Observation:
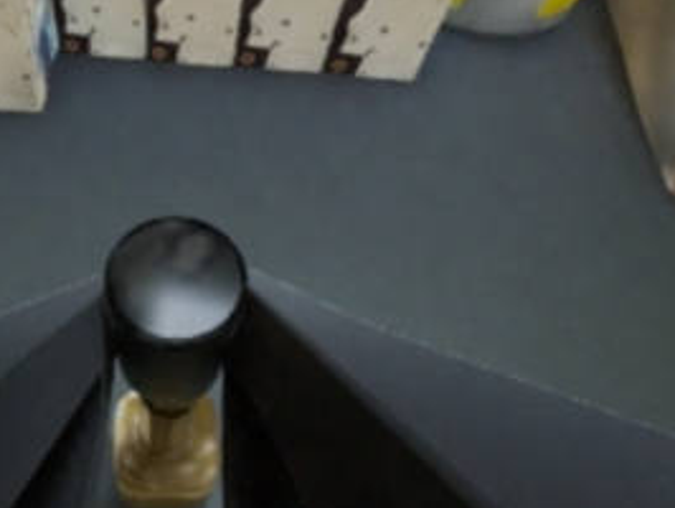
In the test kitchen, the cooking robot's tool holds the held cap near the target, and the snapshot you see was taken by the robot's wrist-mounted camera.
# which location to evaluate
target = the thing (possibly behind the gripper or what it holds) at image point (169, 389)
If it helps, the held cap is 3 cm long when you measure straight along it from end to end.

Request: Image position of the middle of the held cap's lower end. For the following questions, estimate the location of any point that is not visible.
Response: [170, 355]
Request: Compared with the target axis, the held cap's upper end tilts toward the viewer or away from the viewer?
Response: Toward
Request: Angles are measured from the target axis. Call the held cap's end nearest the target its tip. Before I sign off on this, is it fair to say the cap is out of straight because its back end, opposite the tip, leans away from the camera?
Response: No
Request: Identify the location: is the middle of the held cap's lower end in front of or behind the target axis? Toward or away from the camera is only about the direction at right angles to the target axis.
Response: In front
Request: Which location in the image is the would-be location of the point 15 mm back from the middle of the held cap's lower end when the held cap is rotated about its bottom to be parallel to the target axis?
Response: [173, 309]
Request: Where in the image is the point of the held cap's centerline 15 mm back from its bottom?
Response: [172, 322]
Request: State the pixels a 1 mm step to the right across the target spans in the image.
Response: 5.3
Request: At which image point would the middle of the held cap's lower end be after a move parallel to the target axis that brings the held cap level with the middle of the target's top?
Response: [166, 406]
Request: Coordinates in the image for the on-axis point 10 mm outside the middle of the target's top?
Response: [170, 369]
